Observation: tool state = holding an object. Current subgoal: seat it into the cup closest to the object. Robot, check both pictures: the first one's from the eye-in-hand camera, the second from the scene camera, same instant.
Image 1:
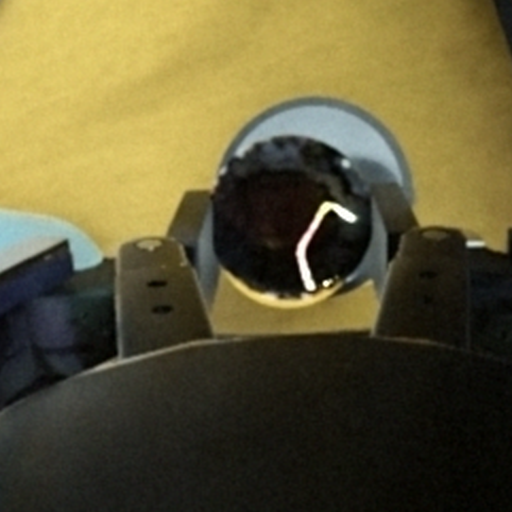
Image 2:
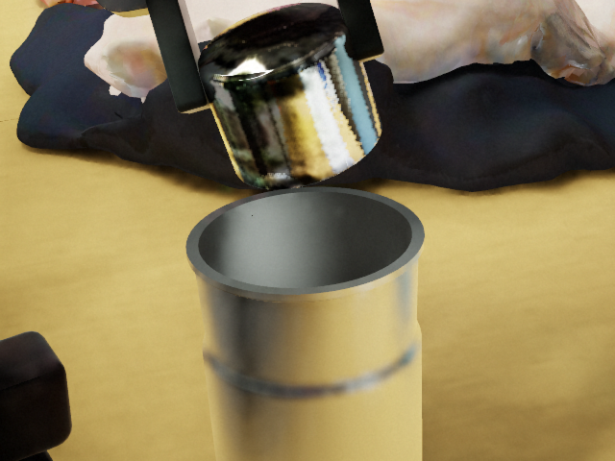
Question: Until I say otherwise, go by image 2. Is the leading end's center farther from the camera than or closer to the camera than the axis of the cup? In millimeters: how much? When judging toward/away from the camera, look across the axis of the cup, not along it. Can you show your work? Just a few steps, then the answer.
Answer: Image 2: leading end at (308, 147), cup at (305, 240)
Image 1: leading end at (287, 234), cup at (311, 196)
Let g be the gap along the axis, d the offset away from image 2's camera, and s the offset to the right in image 2
s ≈ 2.3 mm
In image 2 it looks 22.5 mm out along the axis: 0.89 g + 0.45 d = 22.5
In image 1 it looks 11.4 mm across the axis (down is positive): 0.9 d + 0.44 s = 11.4
Solving: g = 19.4 mm, d = 11.5 mm
Final answer: farther, 11.5 mm
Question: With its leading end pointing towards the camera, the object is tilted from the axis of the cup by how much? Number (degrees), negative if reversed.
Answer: -5
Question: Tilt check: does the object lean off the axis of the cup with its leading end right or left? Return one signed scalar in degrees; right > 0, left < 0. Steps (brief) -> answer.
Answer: Leading end at (308, 147)
30 mm back along its center line: (269, 39)
If it were straight, that would be at (301, 29)
The difference has a component of 31.8 px left
At about 4.29 px/mm, that's 31.8 / 4.29 = 7.4 mm
Its tail end leans asin(7.4 / 30) = 14° that way, so its leading end points right
Final answer: 14
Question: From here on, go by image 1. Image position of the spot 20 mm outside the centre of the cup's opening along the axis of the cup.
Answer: (296, 189)
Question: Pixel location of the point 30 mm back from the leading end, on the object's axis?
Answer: (291, 216)
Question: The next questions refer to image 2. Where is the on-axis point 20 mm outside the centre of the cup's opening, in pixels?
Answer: (300, 164)
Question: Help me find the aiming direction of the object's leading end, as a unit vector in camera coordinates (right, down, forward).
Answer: [0.30, 0.81, 0.50]
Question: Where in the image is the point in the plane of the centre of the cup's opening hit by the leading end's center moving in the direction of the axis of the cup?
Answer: (313, 218)
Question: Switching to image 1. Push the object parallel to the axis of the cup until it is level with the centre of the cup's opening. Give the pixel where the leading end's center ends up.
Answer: (302, 237)
